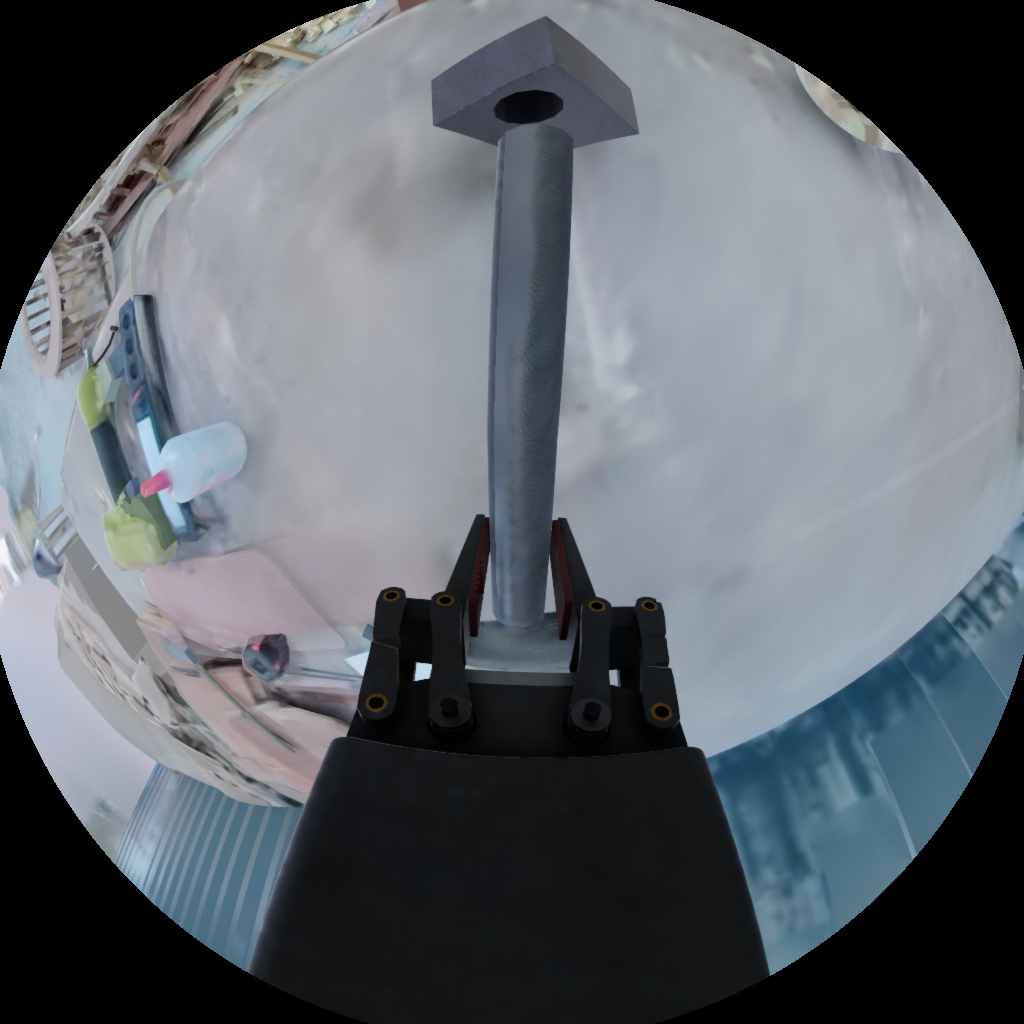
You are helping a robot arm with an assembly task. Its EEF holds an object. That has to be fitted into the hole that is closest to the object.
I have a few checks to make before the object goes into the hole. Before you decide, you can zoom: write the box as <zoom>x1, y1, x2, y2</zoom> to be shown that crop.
<zoom>230, 0, 720, 490</zoom>
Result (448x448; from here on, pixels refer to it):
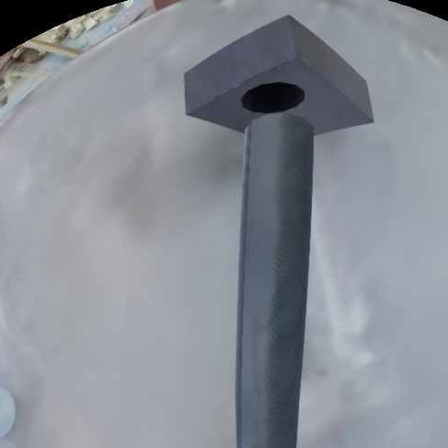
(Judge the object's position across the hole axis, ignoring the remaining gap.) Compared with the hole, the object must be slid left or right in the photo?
Left
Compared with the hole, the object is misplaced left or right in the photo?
Right
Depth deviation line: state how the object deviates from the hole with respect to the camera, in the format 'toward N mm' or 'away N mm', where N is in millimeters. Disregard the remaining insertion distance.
toward 19.1 mm
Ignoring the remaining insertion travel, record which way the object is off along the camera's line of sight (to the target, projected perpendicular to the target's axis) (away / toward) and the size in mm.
Toward, 19.1 mm
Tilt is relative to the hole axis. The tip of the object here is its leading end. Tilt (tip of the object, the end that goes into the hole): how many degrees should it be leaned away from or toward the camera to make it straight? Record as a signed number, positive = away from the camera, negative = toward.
-5°
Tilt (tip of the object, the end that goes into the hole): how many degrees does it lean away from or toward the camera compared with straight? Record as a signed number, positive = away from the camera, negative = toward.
5°
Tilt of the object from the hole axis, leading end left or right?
right
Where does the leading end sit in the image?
x=279, y=130
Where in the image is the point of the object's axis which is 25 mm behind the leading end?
x=278, y=166
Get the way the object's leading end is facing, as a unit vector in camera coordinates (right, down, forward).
[0.03, -0.91, -0.41]
